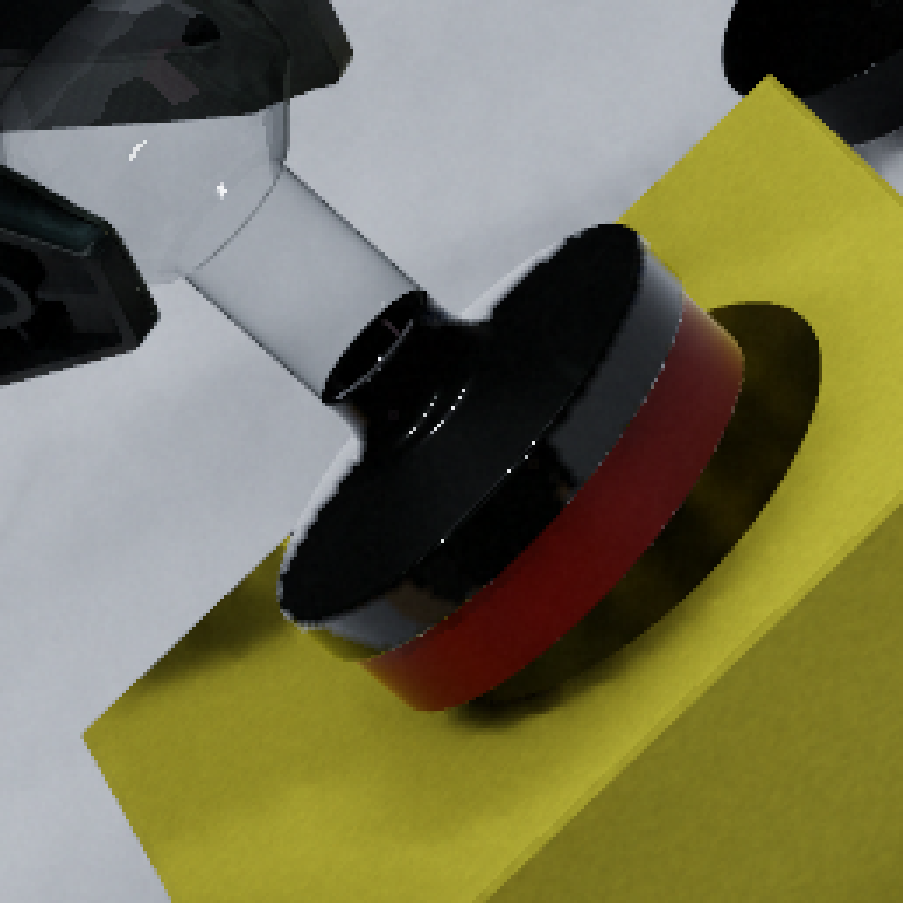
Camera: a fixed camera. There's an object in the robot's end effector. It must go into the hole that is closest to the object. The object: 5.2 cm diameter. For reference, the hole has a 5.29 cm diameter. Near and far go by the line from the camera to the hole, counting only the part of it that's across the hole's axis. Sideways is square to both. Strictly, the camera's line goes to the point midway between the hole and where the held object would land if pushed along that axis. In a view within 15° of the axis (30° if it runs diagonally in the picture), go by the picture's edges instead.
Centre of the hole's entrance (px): (617, 498)
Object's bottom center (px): (569, 521)
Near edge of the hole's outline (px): (701, 581)
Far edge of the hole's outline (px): (539, 421)
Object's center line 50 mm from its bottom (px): (208, 198)
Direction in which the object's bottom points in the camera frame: [0.71, 0.64, 0.29]
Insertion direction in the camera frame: [0.64, 0.65, 0.42]
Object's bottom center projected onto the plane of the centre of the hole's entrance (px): (601, 553)
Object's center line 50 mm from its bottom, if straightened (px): (242, 193)
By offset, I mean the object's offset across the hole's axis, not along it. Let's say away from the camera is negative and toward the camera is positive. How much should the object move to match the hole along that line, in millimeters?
-6 mm
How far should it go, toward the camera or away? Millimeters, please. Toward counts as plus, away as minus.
-6 mm
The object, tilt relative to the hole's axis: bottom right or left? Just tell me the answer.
Right
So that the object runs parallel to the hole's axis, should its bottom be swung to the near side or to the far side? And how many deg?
Far side, 8.1°
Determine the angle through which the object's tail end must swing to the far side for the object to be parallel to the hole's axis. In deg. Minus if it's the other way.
-8.1
